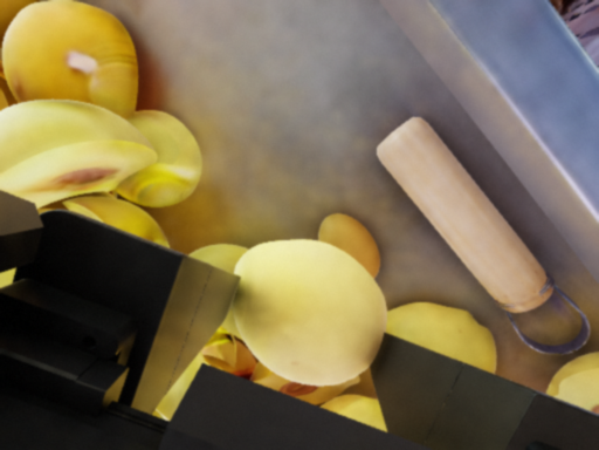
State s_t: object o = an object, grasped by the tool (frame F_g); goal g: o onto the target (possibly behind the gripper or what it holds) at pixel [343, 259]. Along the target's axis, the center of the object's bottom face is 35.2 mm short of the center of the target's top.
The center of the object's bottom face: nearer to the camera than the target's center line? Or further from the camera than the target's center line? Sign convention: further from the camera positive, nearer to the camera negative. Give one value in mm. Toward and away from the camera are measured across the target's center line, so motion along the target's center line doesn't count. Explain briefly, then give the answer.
Leading end at (309,304), target at (343,259)
Gap along the axis ≈ 35.2 mm
Pushed straight on, it lands at (328,266)
Its miss has a component of 12.4 px further from the camera
Scale that way ≈ 1.74 px/mm
Offset = 12.4 / 1.74 = 7.1 mm
Final answer: 7.1
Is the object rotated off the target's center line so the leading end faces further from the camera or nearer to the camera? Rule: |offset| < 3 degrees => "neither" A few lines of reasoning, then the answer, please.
If it were straight, the object would be seen about 38° from end-on
It's seen about 46° from end-on
Its tail end leans 46 - 38 = 8° further from the camera, so its leading end points nearer to the camera
Final answer: Nearer
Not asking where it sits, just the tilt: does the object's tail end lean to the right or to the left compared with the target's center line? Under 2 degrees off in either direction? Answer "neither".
Right
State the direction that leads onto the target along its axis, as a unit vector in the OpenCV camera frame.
[0.30, -0.35, 0.89]
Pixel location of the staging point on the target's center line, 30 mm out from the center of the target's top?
(330,291)
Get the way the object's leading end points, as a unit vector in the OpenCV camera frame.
[0.15, -0.54, 0.83]
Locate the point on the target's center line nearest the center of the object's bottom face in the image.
(327,298)
